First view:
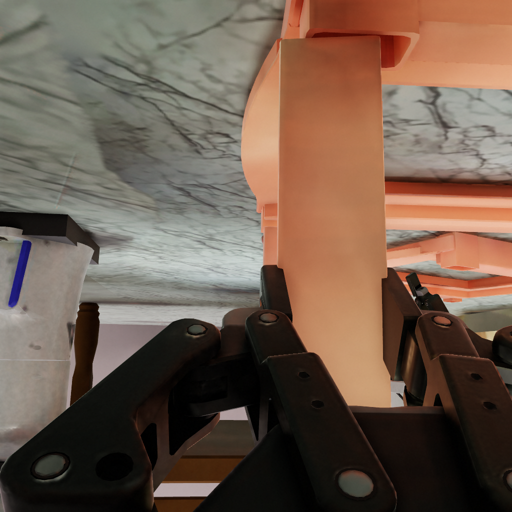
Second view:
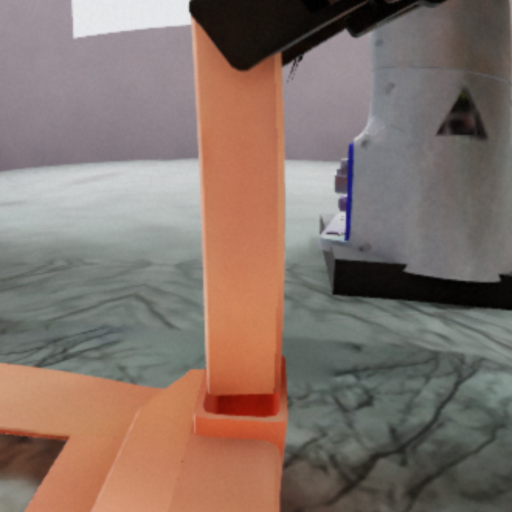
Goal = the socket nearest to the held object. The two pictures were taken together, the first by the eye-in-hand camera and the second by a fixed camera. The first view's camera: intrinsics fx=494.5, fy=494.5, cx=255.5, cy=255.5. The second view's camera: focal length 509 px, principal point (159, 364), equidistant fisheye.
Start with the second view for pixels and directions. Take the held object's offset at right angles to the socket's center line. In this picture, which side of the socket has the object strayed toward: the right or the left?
It has strayed toward the left.
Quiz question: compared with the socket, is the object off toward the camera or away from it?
Away from it
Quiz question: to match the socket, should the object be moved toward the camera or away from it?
Toward it
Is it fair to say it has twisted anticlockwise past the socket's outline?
Yes
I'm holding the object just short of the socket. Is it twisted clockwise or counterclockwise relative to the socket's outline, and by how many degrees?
Counterclockwise, 8.0 degrees.
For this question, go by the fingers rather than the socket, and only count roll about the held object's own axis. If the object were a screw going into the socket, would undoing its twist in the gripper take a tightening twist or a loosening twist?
It would take a tightening twist of 7.9 degrees.
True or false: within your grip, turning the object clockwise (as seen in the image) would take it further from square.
False
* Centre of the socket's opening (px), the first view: (356, 50)
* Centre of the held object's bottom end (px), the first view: (328, 53)
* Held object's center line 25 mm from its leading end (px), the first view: (328, 115)
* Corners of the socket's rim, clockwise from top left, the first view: (312, 31), (415, 35), (396, 68), (303, 64)
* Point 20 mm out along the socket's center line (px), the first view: (358, 100)
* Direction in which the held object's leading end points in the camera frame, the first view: [0.02, -0.98, 0.19]
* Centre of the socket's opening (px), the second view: (244, 382)
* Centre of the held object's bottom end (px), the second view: (239, 365)
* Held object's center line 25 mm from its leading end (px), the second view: (239, 285)
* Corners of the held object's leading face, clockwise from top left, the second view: (205, 342), (264, 340), (280, 393), (207, 395)
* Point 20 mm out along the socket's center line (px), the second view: (246, 315)
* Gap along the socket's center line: 0.2 mm
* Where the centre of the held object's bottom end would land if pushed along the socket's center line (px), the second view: (239, 365)
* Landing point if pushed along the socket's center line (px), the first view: (328, 53)
